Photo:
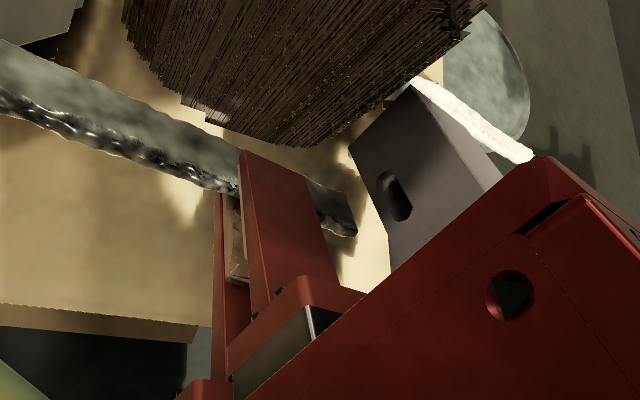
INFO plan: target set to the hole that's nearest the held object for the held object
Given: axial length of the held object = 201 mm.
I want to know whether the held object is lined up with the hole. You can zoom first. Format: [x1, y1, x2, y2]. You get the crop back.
[150, 70, 480, 400]
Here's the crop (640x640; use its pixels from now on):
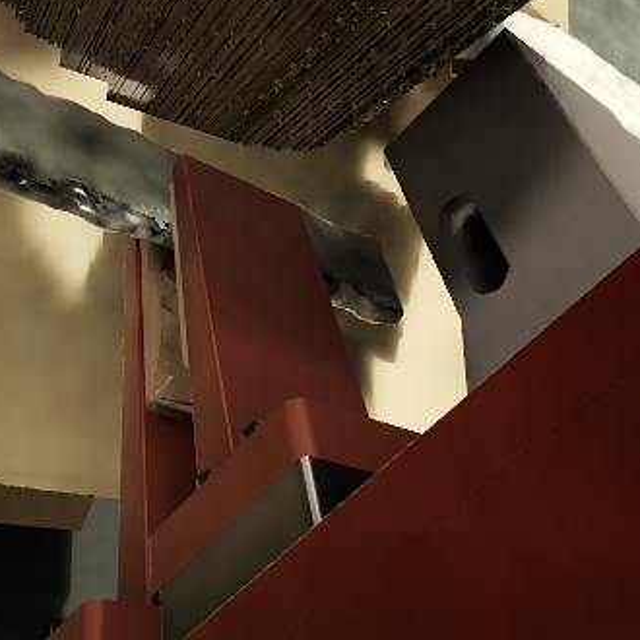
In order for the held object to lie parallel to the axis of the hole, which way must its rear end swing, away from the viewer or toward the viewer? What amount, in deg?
Toward, 5.9°
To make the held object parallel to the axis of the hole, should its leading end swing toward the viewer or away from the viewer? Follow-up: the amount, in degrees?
Away, 5.9°
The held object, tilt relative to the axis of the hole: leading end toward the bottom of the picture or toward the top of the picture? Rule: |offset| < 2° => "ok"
ok
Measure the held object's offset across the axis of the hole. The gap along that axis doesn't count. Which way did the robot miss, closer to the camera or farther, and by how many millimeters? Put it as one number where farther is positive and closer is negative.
+13.1 mm
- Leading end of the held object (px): (388, 285)
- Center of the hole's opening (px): (471, 243)
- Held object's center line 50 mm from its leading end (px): (166, 194)
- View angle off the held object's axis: 53.1°
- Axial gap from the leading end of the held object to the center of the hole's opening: 3.0 mm
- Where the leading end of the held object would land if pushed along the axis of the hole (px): (398, 289)
